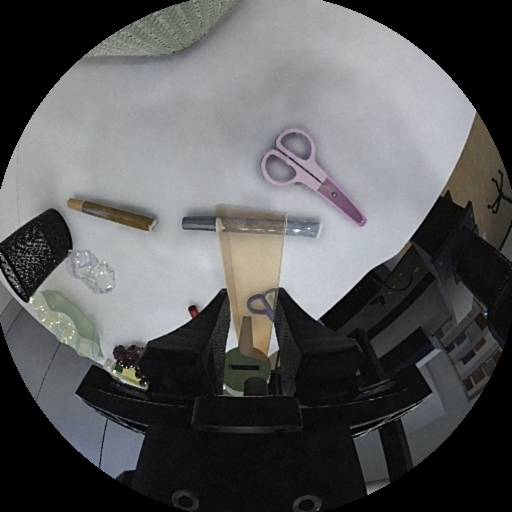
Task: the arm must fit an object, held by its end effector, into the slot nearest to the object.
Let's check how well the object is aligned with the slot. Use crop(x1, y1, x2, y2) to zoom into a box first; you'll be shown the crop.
crop(190, 270, 320, 400)
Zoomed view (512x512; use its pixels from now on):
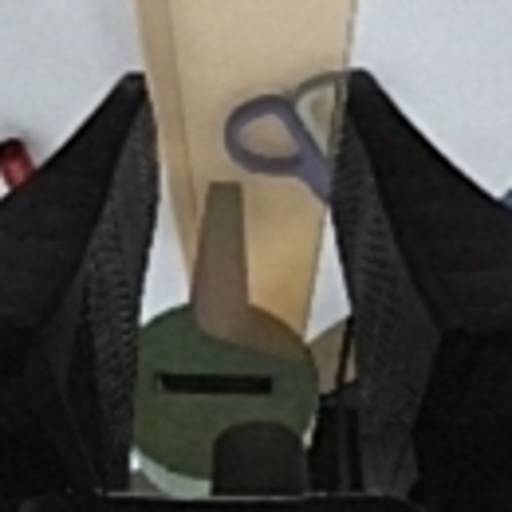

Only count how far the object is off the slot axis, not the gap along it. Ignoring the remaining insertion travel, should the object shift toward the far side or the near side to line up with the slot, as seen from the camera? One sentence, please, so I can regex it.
It should shift toward the near side.

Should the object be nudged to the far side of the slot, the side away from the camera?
No

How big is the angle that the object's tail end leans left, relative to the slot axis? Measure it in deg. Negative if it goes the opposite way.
1

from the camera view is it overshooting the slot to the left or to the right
to the right

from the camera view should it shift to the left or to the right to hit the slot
to the left

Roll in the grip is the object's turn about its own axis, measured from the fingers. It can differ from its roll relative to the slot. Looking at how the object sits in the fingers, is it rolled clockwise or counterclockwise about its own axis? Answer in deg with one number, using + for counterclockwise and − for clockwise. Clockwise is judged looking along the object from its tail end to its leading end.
-19

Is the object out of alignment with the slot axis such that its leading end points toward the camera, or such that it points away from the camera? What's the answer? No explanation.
Away

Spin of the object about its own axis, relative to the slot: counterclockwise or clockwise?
Clockwise

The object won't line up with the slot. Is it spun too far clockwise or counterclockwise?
It's spun 18° too far clockwise.
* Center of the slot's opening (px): (214, 384)
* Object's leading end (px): (249, 344)
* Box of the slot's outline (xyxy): [156, 372, 272, 394]
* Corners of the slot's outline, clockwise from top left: (158, 372), (272, 376), (272, 394), (156, 390)
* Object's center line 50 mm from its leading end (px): (246, 271)
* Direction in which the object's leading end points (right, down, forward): [0.00, 0.76, 0.64]
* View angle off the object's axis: 18 degrees
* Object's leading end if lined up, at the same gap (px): (211, 357)
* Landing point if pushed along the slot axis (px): (249, 372)
